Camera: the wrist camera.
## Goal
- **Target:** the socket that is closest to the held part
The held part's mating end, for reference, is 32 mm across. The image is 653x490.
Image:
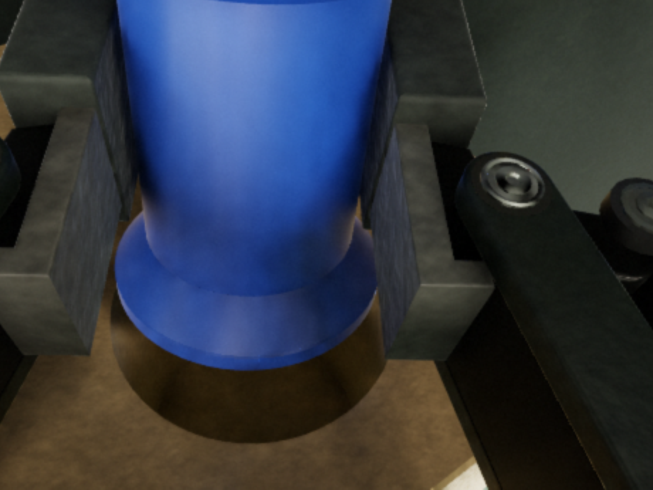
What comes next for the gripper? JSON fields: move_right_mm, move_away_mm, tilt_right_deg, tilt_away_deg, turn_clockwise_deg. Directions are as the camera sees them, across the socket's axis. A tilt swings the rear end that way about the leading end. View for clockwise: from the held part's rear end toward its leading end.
{"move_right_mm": 0.7, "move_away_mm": -3.4, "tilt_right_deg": -1, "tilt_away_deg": -9, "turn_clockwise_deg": 0}
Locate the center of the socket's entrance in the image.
(255,302)
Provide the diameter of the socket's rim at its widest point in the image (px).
286 px
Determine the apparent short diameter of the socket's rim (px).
243 px
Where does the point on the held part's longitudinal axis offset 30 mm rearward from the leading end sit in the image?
(255,33)
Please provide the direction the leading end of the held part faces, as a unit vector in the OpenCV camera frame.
[-0.07, 0.77, 0.63]
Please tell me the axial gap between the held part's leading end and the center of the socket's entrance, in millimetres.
3.2 mm
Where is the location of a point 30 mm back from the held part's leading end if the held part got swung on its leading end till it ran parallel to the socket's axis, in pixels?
(247,58)
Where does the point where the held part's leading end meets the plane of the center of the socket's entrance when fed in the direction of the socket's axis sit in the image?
(249,280)
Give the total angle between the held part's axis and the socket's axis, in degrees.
9.2°
